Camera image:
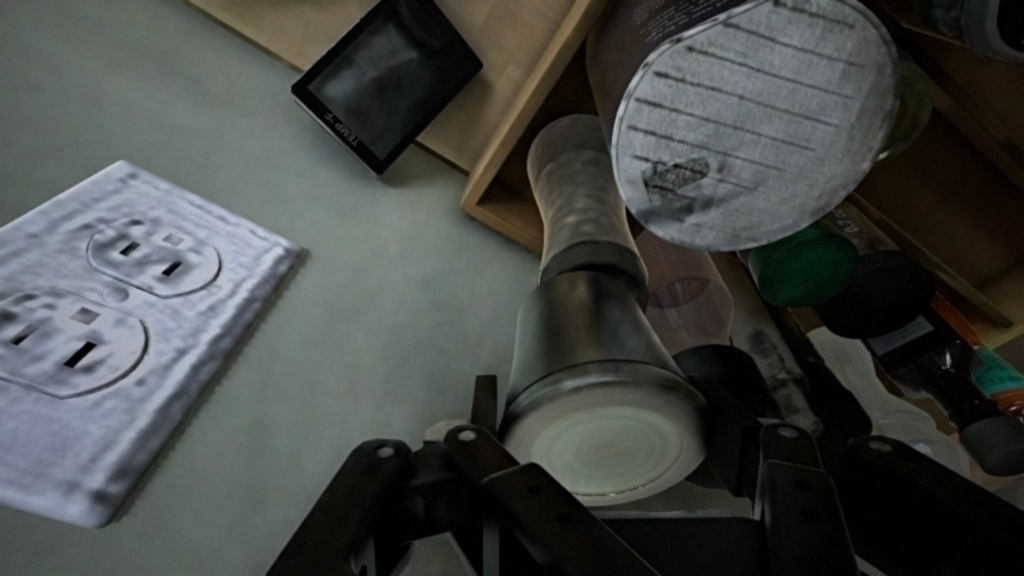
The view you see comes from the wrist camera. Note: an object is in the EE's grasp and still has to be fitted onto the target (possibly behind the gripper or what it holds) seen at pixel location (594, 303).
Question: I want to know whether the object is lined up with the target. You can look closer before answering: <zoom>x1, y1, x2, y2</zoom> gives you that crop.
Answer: <zoom>380, 230, 720, 570</zoom>
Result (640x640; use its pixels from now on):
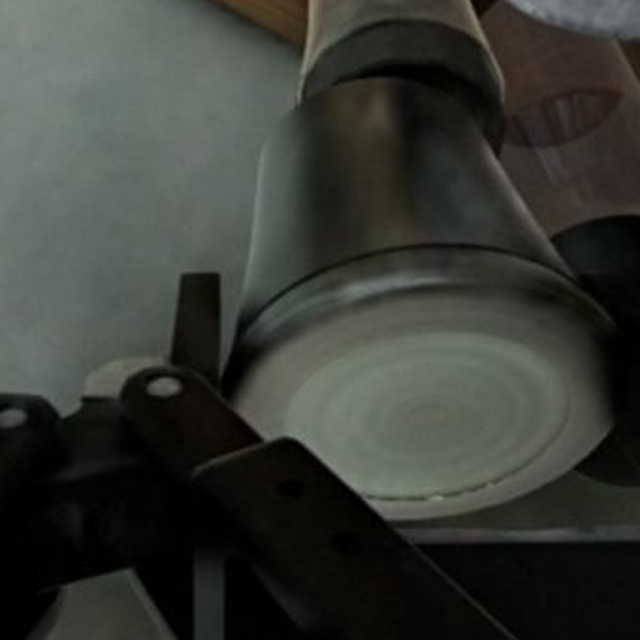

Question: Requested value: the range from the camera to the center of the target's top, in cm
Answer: 19.7 cm

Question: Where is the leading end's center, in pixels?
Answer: (371, 168)

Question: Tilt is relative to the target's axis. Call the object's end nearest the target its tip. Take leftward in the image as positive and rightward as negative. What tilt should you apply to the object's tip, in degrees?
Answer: -5.1°

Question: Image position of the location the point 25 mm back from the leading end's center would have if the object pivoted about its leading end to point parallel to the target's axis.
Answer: (377, 256)

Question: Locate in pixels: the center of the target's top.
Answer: (404, 139)

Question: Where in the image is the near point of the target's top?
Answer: (397, 57)

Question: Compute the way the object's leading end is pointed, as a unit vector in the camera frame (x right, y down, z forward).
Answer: [-0.03, -0.60, 0.80]

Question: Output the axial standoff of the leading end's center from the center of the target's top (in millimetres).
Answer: 8.4

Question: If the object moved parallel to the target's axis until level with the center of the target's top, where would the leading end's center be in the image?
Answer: (369, 143)

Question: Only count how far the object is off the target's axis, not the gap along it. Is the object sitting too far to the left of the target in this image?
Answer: Yes
